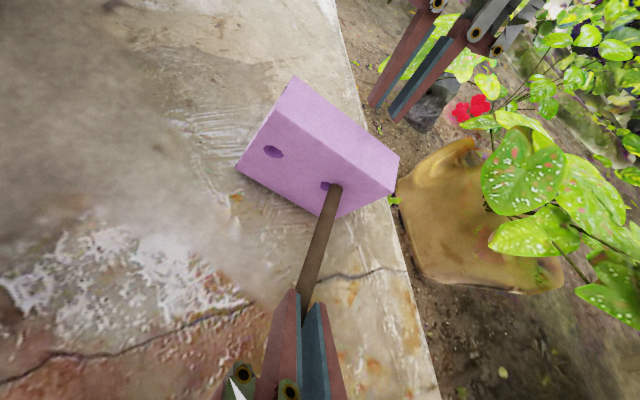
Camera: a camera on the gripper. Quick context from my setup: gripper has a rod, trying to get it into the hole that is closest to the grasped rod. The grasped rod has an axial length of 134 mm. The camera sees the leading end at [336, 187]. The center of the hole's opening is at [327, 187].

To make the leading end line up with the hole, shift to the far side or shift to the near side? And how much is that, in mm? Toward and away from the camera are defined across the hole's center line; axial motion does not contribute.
far side, 5.6 mm
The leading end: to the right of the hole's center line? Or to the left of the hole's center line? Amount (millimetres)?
right, 7.4 mm
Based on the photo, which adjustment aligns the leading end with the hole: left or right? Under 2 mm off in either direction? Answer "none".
left
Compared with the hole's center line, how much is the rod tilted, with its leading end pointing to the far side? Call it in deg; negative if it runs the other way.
7
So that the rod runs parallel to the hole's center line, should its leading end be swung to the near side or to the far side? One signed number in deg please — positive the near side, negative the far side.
7
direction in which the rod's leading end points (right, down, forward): [0.26, -0.74, 0.62]
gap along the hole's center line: 1.3 mm
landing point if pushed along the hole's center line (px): [336, 186]
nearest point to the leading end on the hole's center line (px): [327, 188]
